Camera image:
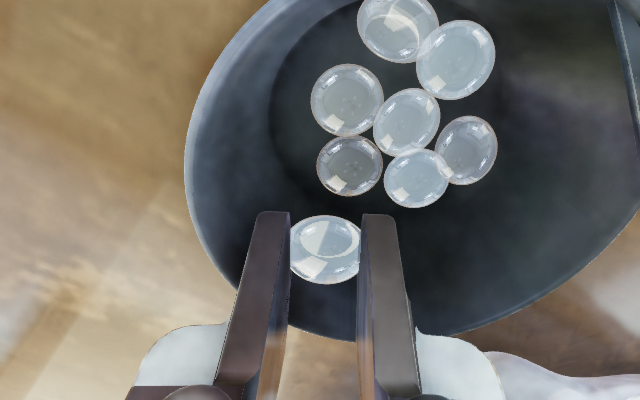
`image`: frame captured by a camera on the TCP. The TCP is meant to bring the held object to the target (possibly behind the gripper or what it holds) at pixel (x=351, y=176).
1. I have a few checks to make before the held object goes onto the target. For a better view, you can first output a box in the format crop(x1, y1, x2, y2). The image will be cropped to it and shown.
crop(240, 120, 410, 290)
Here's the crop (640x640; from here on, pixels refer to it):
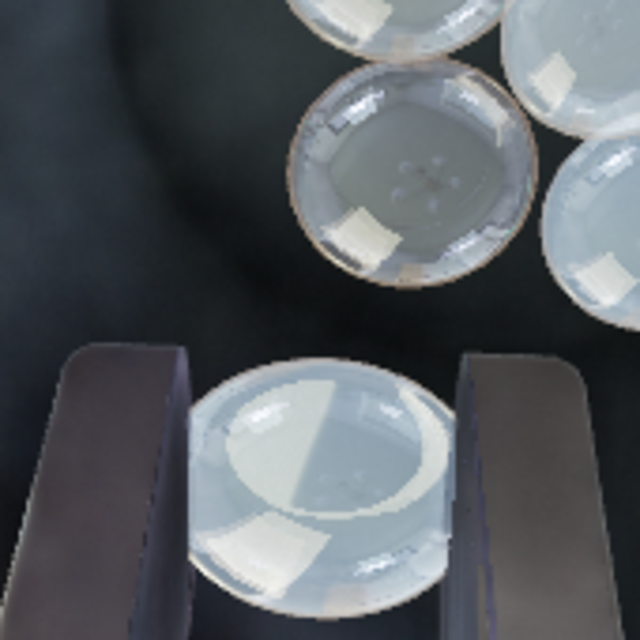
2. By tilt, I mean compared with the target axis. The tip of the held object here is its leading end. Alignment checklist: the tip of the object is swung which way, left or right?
right
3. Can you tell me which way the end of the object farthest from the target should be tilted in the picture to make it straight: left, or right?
Right
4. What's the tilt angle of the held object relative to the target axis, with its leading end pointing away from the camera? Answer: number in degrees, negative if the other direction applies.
-8
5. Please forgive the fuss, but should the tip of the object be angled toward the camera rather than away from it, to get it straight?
No
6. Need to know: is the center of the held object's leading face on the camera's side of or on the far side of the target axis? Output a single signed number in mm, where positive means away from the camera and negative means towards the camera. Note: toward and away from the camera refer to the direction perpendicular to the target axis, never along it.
+2.2
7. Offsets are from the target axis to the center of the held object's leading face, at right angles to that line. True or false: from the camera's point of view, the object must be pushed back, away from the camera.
False
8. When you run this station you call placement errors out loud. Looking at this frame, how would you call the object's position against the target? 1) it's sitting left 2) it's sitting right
1
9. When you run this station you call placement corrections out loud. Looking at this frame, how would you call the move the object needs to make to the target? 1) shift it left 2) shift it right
2
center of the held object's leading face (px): [324, 448]
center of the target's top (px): [418, 211]
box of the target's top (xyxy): [341, 142, 495, 276]
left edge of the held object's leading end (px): [179, 454]
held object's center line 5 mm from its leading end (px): [321, 511]
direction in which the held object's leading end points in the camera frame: [0.05, -0.66, 0.75]
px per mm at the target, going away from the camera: 11.8
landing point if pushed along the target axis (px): [317, 246]
